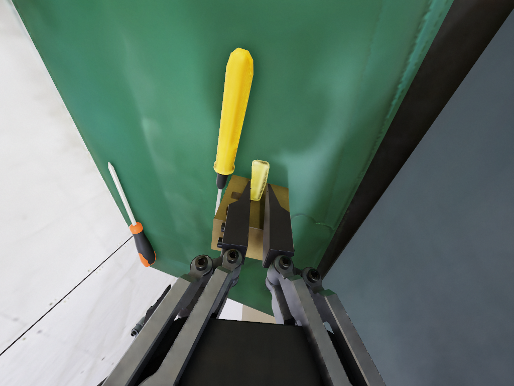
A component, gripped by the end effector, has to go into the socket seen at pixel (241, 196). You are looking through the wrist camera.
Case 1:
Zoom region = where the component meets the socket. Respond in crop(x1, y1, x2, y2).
crop(200, 120, 300, 220)
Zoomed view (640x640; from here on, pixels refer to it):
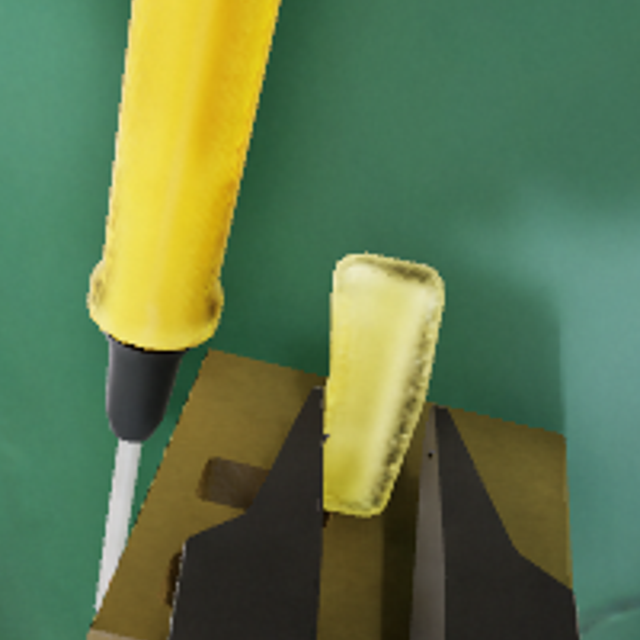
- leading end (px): (339, 505)
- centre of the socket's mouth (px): (267, 491)
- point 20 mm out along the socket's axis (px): (293, 364)
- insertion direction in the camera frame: [-0.21, 0.76, 0.61]
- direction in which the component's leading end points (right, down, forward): [-0.21, 0.76, 0.61]
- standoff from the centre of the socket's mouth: 0.09 cm
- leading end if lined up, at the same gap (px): (268, 486)
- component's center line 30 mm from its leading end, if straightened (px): (391, 306)

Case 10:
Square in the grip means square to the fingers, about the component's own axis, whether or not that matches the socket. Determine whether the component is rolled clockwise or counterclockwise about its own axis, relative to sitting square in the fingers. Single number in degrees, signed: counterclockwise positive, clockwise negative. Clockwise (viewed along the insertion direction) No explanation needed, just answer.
+3

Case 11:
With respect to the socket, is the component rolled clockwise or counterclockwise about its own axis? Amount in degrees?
counterclockwise, 8°

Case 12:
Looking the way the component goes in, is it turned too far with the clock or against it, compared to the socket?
Against it
